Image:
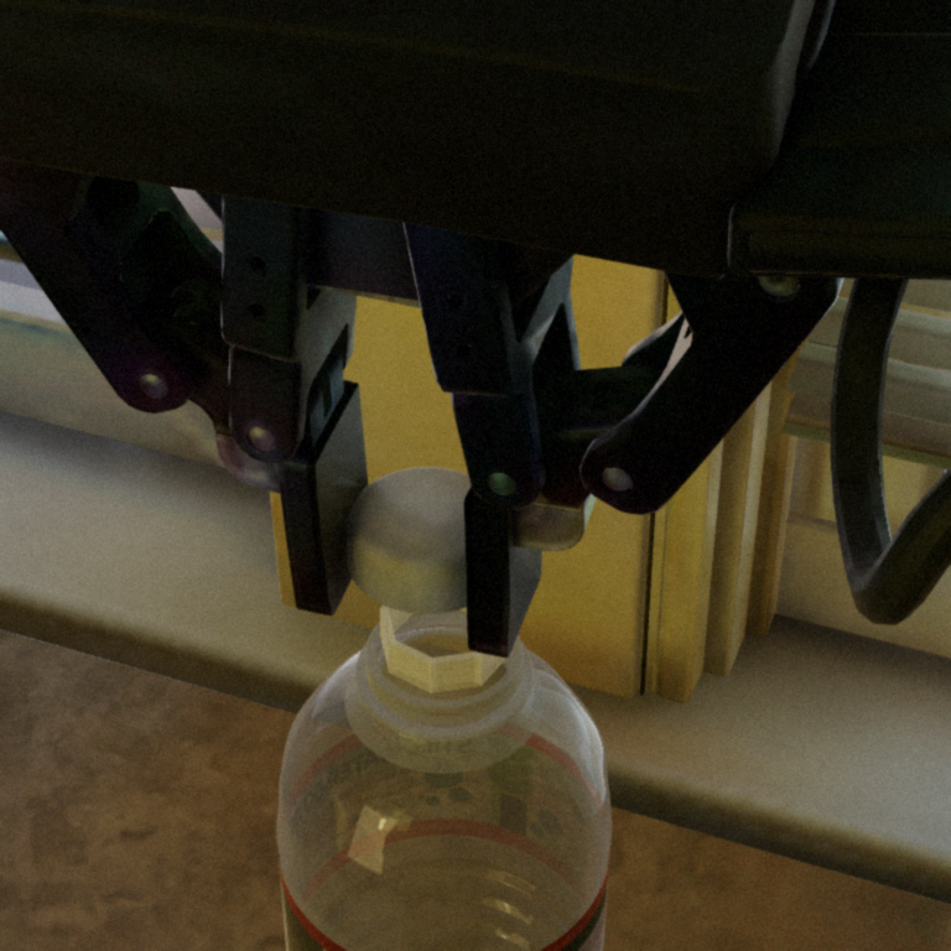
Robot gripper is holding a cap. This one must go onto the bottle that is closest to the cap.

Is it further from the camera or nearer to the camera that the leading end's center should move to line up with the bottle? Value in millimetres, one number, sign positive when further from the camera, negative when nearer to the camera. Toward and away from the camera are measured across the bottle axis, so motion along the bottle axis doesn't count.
-8.6
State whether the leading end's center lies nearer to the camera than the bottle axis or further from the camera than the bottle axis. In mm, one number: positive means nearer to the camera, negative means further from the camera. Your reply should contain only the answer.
-8.6
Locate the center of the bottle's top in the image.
(444, 617)
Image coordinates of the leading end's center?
(427, 559)
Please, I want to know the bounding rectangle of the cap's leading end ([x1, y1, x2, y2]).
[347, 507, 507, 615]
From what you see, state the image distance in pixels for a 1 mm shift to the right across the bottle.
5.7
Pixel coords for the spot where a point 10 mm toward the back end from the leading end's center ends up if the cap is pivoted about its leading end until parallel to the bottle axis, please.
(427, 517)
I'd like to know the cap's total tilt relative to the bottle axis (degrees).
0°
